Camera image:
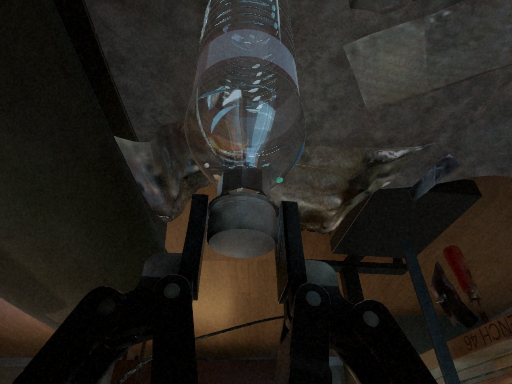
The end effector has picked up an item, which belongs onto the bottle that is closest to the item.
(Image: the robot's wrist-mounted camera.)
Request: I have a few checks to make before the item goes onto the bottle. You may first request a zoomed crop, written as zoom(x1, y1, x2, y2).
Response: zoom(180, 140, 300, 260)
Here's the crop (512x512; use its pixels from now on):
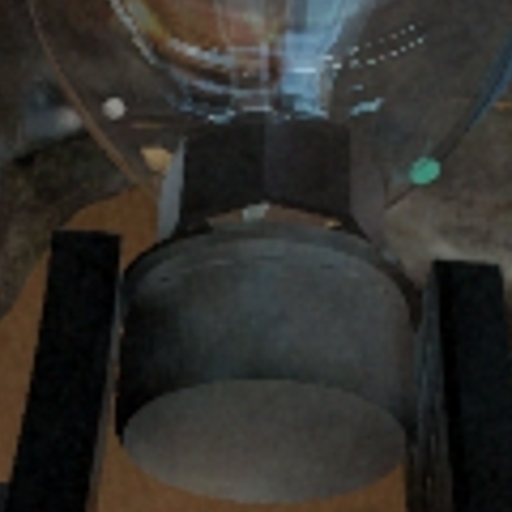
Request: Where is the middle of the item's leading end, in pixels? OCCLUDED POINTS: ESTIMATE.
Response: (269, 303)
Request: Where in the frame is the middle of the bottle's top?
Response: (270, 267)
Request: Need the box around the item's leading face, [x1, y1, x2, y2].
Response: [116, 217, 422, 376]
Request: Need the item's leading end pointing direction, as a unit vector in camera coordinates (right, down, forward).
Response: [0.01, -0.83, 0.56]
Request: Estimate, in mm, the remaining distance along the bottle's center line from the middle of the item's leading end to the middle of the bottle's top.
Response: 7.7 mm
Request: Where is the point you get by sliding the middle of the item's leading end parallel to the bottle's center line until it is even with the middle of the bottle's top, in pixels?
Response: (271, 242)
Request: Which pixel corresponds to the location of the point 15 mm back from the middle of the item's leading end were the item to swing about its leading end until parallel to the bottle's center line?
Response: (266, 435)
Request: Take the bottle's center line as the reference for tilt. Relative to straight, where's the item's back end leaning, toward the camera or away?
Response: It's leaning away from the camera.
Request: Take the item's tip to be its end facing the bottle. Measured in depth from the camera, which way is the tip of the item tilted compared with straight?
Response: Toward the camera
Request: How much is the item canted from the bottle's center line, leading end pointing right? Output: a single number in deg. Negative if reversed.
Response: 0
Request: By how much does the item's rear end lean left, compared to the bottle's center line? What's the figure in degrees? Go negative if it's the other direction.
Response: 0
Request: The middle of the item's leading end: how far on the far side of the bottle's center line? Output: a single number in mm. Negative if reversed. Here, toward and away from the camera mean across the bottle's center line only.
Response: -4.3
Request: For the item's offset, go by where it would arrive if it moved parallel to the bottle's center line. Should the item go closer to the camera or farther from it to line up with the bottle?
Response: Farther
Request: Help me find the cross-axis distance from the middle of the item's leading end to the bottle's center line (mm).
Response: 4.3 mm
